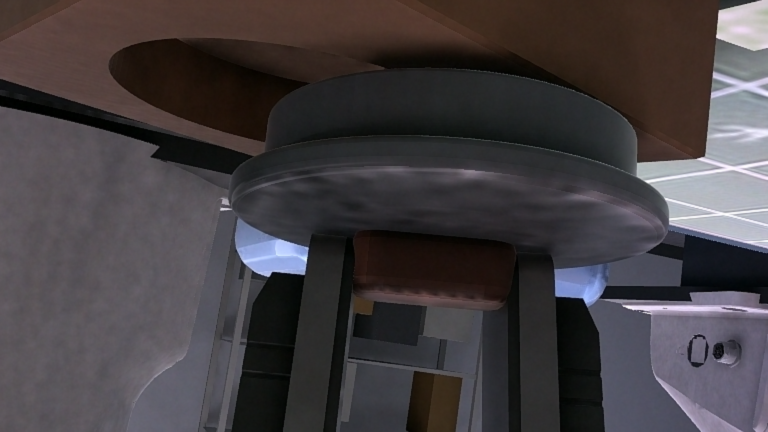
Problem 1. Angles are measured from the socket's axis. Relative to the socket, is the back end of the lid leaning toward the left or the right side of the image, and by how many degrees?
Toward the right side, 3 degrees
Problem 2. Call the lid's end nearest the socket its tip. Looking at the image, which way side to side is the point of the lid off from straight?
Left
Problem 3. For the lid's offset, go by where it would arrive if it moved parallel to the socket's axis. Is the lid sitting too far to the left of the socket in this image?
No
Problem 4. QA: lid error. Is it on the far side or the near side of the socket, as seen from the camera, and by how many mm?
Near side, 15.6 mm
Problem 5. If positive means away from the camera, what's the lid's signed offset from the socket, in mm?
-15.6 mm
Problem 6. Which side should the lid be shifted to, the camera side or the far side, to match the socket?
The far side, 15.6 mm.
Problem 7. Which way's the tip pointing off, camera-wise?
Away from the camera.
